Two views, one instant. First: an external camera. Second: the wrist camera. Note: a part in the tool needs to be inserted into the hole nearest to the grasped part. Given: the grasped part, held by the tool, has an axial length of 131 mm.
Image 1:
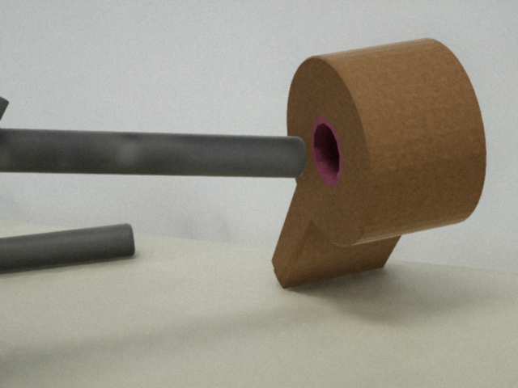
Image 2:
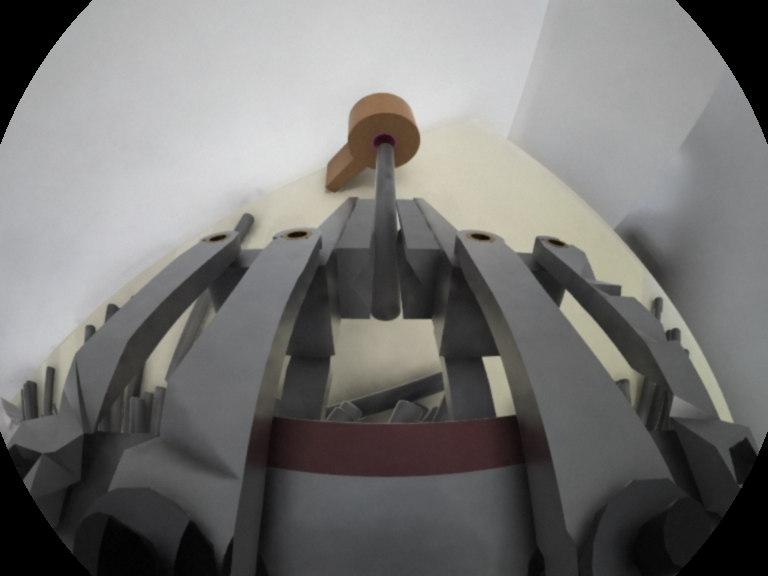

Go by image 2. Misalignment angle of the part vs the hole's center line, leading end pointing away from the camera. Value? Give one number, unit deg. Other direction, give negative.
11
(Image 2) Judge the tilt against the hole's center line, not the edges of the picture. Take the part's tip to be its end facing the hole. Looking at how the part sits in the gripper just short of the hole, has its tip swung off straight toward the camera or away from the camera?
Its tip has swung 11° away from the camera.
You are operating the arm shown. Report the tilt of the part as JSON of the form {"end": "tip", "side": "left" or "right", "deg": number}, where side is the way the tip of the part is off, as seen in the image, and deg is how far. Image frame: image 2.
{"end": "tip", "side": "right", "deg": 3}
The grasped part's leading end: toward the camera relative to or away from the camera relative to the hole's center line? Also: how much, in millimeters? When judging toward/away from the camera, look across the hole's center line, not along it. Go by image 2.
0 mm
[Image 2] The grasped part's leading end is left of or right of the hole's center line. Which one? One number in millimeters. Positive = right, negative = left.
0
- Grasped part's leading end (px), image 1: (301, 157)
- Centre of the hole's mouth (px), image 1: (326, 151)
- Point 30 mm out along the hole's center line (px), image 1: (222, 171)
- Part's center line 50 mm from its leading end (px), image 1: (117, 153)
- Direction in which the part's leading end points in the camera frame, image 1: [0.94, 0.01, 0.33]
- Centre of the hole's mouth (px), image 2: (384, 143)
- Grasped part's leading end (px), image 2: (385, 149)
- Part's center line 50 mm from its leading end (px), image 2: (385, 186)
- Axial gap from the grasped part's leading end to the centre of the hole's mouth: 7 mm
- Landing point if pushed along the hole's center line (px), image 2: (384, 143)
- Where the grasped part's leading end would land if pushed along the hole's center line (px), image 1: (326, 152)
